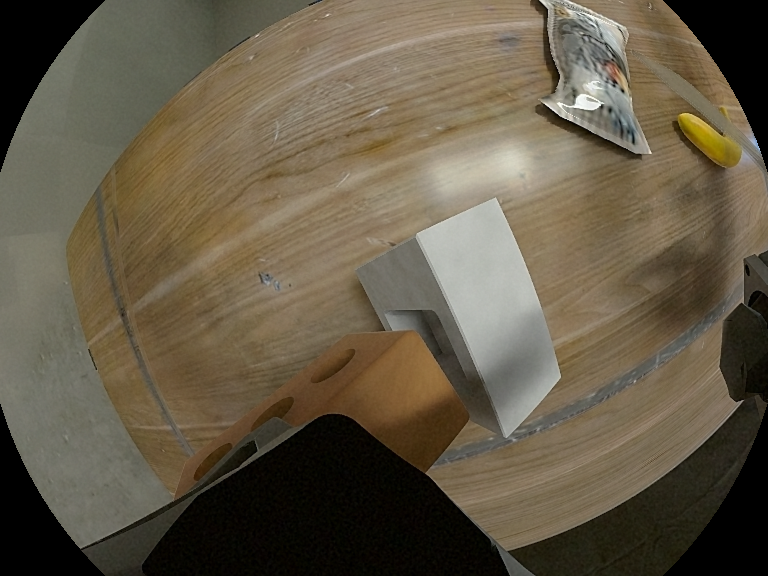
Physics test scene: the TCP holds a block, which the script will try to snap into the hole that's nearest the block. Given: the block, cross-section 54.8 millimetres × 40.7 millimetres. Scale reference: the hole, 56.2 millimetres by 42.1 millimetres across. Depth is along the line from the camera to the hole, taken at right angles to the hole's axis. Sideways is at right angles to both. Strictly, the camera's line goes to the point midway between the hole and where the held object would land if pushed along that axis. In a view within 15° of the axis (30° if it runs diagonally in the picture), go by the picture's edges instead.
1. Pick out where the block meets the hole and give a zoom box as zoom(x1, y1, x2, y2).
zoom(310, 190, 570, 450)
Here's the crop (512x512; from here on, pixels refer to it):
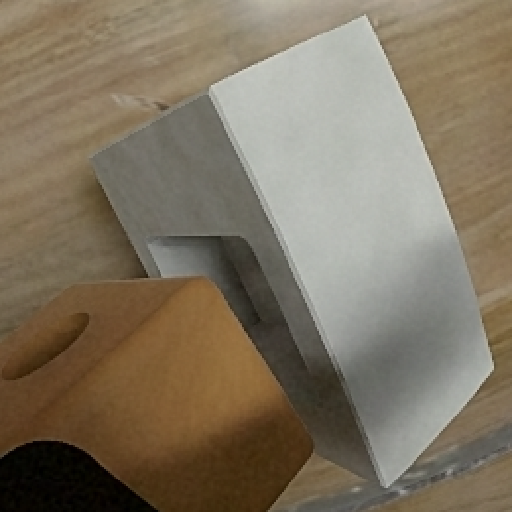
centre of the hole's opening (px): [221, 312]
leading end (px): [185, 352]
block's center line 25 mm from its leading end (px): [97, 436]
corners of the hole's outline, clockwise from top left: [141, 236], [246, 235], [325, 410], [206, 360]
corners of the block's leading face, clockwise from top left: [79, 278], [213, 269], [321, 439], [167, 400]
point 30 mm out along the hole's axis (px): [117, 381]
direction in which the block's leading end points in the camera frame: [0.68, -0.53, 0.50]
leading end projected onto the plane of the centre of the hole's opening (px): [247, 309]
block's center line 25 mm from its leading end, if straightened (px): [81, 418]

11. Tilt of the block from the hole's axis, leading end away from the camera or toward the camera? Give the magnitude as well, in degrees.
away, 7°

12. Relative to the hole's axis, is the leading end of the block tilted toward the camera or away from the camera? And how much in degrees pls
away, 7°

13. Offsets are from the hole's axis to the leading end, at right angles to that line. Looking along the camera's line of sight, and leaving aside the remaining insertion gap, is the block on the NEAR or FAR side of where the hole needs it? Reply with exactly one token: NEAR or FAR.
NEAR

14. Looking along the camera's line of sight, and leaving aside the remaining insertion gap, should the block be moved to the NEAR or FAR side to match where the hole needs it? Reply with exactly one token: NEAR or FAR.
FAR

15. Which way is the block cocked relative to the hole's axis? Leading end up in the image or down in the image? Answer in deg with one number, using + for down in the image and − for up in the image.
-10

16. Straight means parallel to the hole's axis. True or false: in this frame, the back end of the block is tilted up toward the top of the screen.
False
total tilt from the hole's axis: 13°
